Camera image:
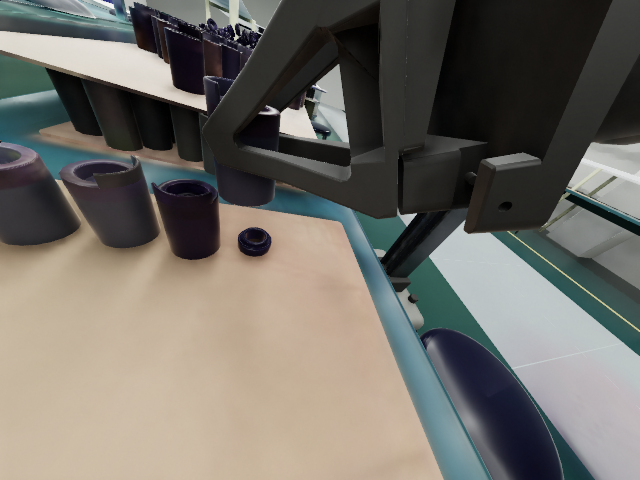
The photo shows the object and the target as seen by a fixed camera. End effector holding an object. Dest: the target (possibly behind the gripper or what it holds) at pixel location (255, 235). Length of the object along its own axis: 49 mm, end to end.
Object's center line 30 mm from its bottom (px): (246, 137)
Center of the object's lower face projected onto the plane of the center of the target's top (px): (244, 242)

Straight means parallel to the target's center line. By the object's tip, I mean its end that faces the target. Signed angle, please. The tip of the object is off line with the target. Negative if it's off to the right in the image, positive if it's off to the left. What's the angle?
-4°

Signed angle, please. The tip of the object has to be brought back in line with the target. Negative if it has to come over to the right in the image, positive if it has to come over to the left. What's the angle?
4°
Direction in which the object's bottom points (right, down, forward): [-0.22, 0.74, 0.63]
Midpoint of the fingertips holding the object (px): (229, 140)

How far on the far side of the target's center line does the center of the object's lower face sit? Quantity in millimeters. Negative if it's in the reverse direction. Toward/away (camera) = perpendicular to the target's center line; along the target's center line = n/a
-8.8

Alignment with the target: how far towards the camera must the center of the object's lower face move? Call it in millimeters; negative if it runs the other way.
-8.8
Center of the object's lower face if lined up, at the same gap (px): (261, 187)

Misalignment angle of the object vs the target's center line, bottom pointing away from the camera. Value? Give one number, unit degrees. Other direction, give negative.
-2
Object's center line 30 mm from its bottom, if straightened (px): (251, 138)
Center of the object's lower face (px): (247, 193)
